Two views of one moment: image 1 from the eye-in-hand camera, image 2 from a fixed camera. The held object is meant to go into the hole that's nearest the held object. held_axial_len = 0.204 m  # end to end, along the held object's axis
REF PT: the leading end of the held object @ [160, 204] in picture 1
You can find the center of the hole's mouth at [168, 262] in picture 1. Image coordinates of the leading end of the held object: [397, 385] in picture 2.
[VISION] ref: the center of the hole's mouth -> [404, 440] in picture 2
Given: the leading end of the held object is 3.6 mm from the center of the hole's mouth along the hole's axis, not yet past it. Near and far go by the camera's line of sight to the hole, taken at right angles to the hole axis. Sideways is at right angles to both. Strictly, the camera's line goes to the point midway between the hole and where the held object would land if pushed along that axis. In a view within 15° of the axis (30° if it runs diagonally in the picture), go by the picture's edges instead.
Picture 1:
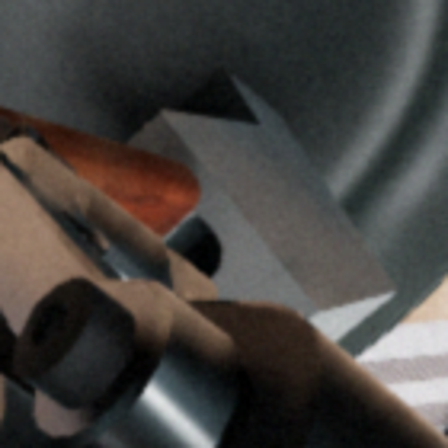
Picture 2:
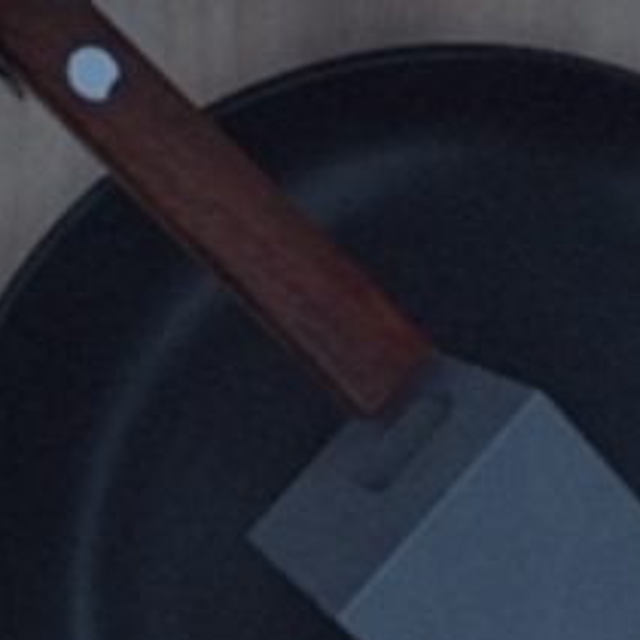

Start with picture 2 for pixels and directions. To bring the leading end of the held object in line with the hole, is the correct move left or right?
left

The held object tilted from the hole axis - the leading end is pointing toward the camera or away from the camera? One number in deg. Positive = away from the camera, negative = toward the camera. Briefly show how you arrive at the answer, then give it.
If it were straight, the held object would be seen about 67° from end-on
It's seen about 76° from end-on
Its rear end leans 76 - 67 = 9° away from the camera, so its leading end points toward the camera
So: -9

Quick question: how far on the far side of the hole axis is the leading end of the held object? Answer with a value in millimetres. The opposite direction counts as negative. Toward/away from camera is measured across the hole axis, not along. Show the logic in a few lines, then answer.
Picture 2: leading end at [397, 385], hole at [404, 440]
Picture 1: leading end at [160, 204], hole at [168, 262]
Let g be the gap along the axis, d the offset away from picture 2's camera, and s the offset to the right in picture 2
s ≈ 5.3 mm
In picture 2 it looks 6.8 mm out along the axis: 0.91 g + 0.42 d - 0.01 s = 6.8
In picture 1 it looks -10.0 mm across the axis (down is positive): -0.91 d - 0.41 s = -10.0
Solving: g = 3.6 mm, d = 8.6 mm
So: 8.6
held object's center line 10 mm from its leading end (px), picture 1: [134, 197]
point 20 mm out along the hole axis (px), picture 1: [124, 267]
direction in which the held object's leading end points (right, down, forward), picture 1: [0.52, 0.20, 0.83]
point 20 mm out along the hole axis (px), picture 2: [316, 351]
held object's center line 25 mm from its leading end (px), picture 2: [282, 269]
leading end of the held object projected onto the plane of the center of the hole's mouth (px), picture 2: [412, 400]
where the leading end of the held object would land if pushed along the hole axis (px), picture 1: [168, 204]

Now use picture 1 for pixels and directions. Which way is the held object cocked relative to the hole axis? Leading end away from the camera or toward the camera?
toward
